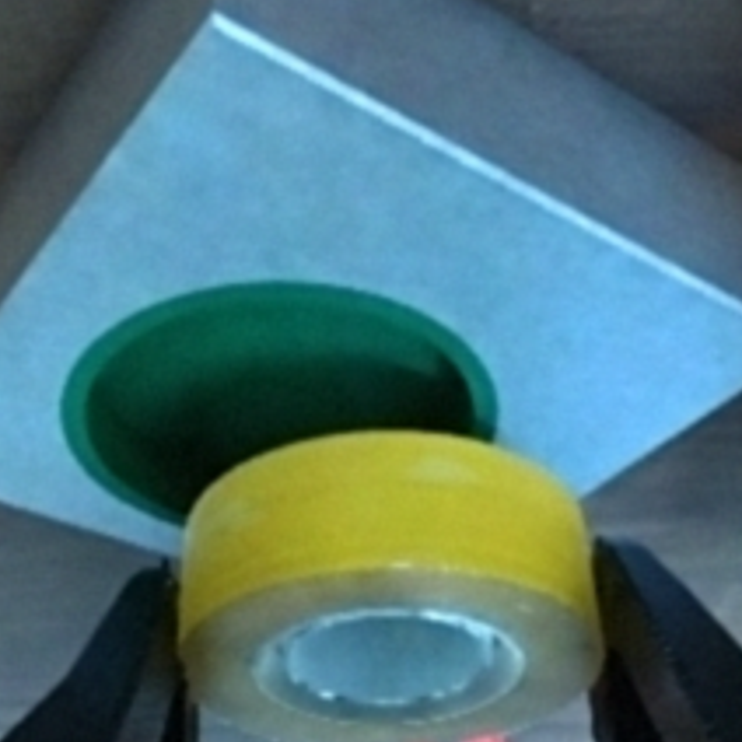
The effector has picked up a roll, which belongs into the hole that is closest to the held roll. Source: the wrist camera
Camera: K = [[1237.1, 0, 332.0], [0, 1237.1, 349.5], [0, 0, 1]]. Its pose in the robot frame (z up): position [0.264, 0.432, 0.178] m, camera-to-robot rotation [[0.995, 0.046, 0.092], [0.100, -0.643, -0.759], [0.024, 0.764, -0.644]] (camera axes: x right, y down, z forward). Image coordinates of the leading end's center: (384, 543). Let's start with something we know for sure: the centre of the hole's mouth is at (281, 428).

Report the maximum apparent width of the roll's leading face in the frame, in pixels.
398 px
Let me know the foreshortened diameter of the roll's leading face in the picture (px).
200 px
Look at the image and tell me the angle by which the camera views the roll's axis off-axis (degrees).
60°
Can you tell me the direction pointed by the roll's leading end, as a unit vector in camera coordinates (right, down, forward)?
[-0.01, -0.78, 0.63]
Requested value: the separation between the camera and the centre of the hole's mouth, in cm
17.9 cm
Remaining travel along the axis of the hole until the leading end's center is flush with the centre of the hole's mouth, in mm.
17 mm
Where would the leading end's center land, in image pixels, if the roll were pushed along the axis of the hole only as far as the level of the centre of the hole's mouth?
(378, 445)
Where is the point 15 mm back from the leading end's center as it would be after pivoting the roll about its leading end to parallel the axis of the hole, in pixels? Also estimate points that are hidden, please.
(389, 642)
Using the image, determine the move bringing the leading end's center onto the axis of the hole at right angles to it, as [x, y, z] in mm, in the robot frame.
[-14.5, 3.2, 0.0]
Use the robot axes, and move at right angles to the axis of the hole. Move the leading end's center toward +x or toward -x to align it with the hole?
-x
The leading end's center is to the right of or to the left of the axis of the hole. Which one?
right
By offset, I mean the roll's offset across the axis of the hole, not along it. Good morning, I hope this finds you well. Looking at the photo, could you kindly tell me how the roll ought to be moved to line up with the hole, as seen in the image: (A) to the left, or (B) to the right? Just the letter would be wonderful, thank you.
A
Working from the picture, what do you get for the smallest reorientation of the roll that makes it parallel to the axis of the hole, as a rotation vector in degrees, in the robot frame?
[-1, 1, 0]
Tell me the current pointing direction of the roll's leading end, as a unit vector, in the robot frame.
[0.02, 0.02, -1.00]
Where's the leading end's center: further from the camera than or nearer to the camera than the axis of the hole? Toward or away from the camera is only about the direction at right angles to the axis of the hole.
further
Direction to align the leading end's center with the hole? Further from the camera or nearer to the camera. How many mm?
nearer, 5 mm
